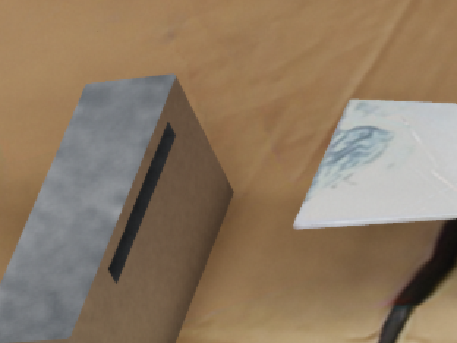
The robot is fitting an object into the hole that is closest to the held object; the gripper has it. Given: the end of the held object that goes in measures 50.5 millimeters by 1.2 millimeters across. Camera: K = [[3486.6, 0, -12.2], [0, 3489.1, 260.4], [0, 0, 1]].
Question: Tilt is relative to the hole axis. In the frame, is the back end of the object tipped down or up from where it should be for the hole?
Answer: down
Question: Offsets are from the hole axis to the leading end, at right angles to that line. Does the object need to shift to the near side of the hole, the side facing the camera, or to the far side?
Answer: far
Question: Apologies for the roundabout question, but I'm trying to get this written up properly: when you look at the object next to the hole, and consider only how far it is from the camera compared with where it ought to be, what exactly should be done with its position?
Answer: Move it farther from the camera
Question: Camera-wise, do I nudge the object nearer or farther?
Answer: farther
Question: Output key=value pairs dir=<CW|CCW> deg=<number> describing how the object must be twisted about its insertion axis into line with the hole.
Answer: dir=CCW deg=5
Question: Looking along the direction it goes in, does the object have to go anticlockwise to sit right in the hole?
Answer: Yes
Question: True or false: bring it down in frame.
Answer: True
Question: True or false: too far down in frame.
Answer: False
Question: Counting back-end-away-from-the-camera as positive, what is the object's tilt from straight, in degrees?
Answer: 4 degrees
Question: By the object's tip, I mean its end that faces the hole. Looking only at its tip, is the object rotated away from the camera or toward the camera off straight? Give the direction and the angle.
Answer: Toward the camera, 4°
